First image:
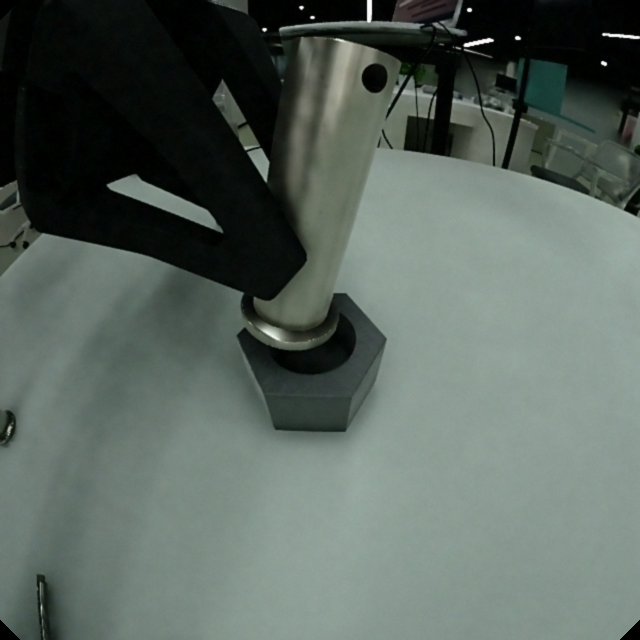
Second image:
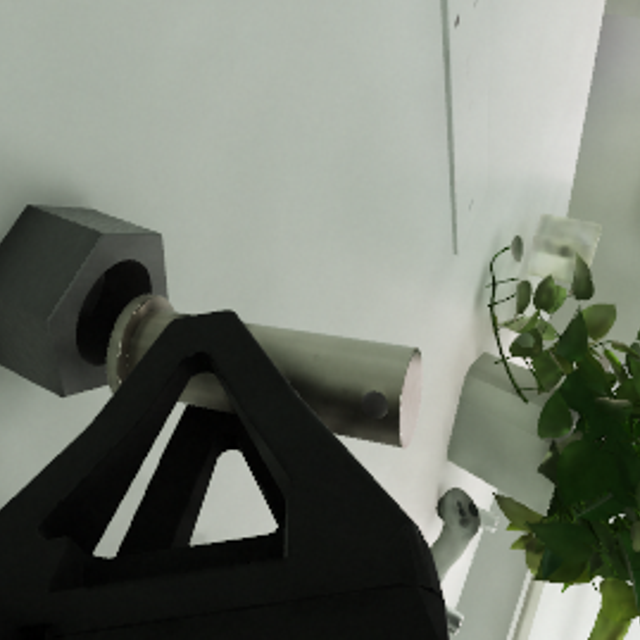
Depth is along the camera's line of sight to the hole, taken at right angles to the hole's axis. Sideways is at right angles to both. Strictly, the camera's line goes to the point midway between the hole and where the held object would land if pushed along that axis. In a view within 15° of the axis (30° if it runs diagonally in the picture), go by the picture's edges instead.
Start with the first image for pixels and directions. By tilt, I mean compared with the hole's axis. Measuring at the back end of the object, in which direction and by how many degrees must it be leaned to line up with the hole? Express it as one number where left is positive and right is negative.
+12°
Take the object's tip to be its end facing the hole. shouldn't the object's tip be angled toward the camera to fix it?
no
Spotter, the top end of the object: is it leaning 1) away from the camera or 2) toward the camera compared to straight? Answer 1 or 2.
1
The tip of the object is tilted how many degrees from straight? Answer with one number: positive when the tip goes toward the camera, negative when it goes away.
+2°
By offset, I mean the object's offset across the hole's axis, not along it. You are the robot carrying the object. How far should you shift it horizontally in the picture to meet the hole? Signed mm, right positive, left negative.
+5.6 mm
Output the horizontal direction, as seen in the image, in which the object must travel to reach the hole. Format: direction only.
right
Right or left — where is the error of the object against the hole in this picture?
Left
